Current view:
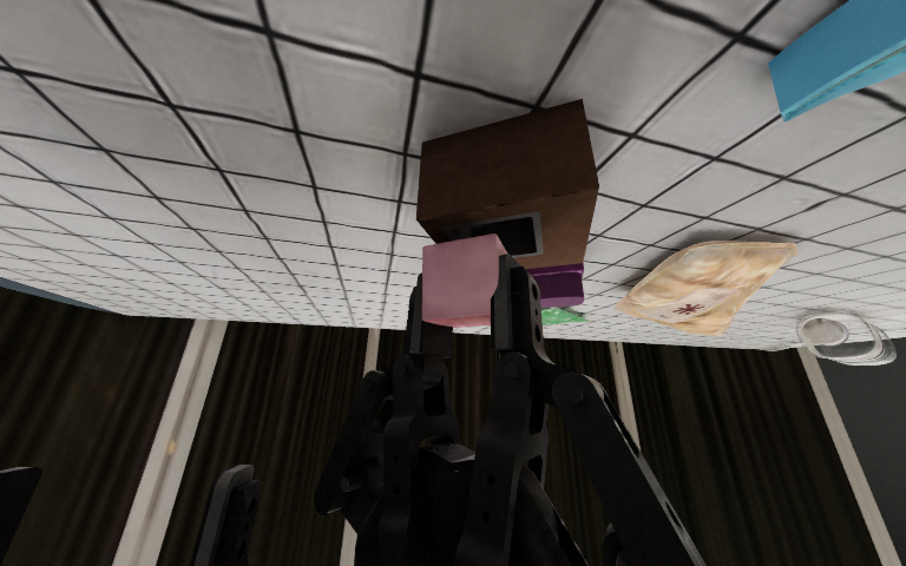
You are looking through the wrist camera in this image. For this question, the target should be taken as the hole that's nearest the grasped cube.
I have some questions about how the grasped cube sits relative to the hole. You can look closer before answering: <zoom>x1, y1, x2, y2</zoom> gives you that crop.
<zoom>350, 130, 570, 350</zoom>
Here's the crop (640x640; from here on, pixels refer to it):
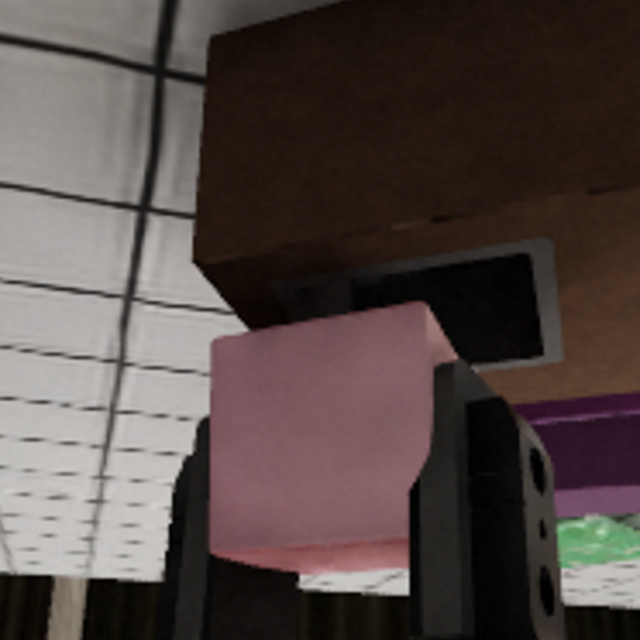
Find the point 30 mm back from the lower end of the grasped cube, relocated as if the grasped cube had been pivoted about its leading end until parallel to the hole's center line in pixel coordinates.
(346, 539)
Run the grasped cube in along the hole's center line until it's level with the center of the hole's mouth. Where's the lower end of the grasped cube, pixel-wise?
(347, 331)
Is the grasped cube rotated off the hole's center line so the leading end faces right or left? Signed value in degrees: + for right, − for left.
-1.8
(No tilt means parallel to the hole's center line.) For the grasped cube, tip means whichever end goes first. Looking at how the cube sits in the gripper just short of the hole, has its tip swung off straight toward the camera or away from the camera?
Its tip has swung 5.5° toward the camera.
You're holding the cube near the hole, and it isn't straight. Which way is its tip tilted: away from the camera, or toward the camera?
toward
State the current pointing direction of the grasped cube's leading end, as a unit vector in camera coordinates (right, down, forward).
[-0.02, -0.97, 0.26]
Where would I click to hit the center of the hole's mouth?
(427, 325)
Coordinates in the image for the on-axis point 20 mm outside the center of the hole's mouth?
(431, 443)
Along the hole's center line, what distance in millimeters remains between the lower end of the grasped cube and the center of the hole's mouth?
4.3 mm
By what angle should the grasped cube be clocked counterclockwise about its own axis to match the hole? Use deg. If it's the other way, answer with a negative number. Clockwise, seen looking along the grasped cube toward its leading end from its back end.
-2.6
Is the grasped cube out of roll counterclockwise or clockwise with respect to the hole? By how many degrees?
counterclockwise, 2.6°
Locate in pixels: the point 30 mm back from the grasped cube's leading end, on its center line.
(354, 542)
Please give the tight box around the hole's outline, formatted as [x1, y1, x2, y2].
[291, 251, 544, 380]
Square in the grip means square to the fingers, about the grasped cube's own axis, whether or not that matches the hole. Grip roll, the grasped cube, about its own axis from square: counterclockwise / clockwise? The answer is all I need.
clockwise
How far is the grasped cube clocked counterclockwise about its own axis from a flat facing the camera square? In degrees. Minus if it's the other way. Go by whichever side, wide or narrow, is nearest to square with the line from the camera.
17.5
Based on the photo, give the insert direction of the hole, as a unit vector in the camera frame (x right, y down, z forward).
[0.02, -0.94, 0.35]
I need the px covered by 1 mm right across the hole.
6.4
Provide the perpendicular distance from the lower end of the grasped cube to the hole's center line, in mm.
12.8 mm
